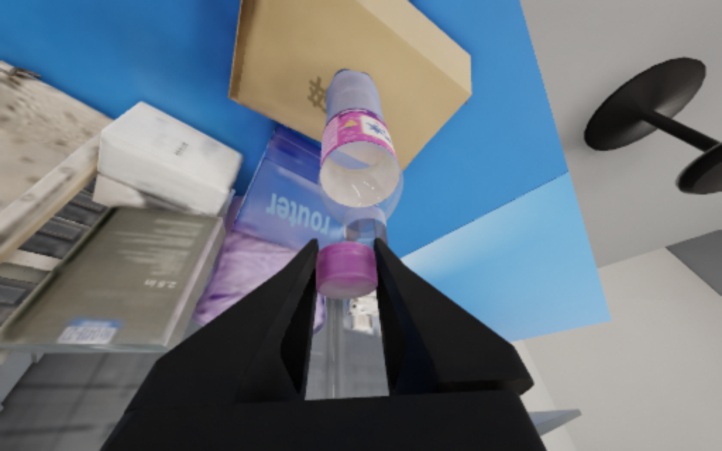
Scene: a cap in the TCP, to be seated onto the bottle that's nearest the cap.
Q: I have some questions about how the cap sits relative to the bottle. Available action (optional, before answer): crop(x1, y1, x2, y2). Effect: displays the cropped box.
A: crop(250, 150, 410, 310)
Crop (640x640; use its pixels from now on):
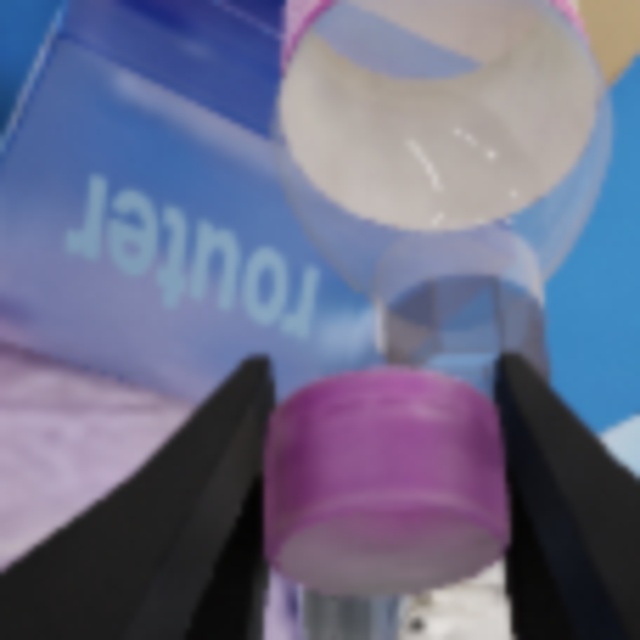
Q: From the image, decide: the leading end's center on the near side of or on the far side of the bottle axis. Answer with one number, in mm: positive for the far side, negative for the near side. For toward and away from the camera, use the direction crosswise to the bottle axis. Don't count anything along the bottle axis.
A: -6.4
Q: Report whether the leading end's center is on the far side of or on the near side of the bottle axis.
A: near side
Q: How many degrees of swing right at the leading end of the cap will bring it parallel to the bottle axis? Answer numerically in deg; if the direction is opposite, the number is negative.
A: 0
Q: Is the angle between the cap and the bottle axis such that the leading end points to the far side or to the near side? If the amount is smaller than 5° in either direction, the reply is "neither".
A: neither
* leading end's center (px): (384, 431)
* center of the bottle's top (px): (467, 397)
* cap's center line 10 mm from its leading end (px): (386, 502)
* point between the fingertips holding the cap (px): (386, 388)
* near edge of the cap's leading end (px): (374, 366)
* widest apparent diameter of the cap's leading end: 234 px
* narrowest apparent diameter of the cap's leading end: 117 px
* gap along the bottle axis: 8.6 mm
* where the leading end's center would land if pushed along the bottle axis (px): (382, 376)
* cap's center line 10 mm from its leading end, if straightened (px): (386, 500)
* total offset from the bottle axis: 13.2 mm
